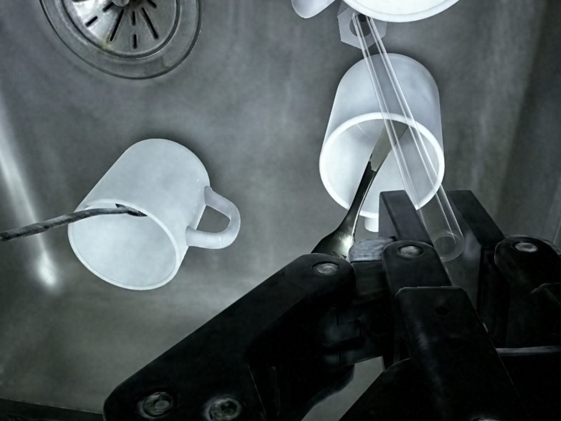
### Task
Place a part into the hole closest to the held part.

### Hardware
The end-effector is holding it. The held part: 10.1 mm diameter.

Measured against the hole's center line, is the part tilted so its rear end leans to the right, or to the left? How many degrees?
right, 9°

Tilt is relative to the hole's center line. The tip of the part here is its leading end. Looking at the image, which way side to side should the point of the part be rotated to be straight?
Right

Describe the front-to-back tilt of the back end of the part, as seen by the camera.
Leaning toward the camera

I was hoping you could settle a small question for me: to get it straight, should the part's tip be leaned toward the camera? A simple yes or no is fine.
Yes

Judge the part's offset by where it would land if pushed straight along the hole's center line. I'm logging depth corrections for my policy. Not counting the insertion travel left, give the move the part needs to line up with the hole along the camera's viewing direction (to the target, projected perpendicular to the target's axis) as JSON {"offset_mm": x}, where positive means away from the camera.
{"offset_mm": 4.9}

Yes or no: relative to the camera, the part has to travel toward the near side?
No
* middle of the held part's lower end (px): x=361, y=17
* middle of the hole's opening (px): x=361, y=25
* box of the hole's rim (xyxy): [349, 13, 373, 37]
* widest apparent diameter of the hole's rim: 24 px
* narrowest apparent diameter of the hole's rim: 23 px
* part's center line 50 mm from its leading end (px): x=372, y=46
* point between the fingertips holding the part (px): x=424, y=223
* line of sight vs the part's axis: 16°
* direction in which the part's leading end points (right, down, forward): [0.02, -0.55, 0.84]
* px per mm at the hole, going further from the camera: 1.8
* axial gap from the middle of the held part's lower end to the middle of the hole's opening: 1.0 mm
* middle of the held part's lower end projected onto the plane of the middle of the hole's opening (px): x=361, y=16
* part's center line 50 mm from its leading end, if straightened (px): x=353, y=51
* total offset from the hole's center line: 4.9 mm
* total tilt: 10°
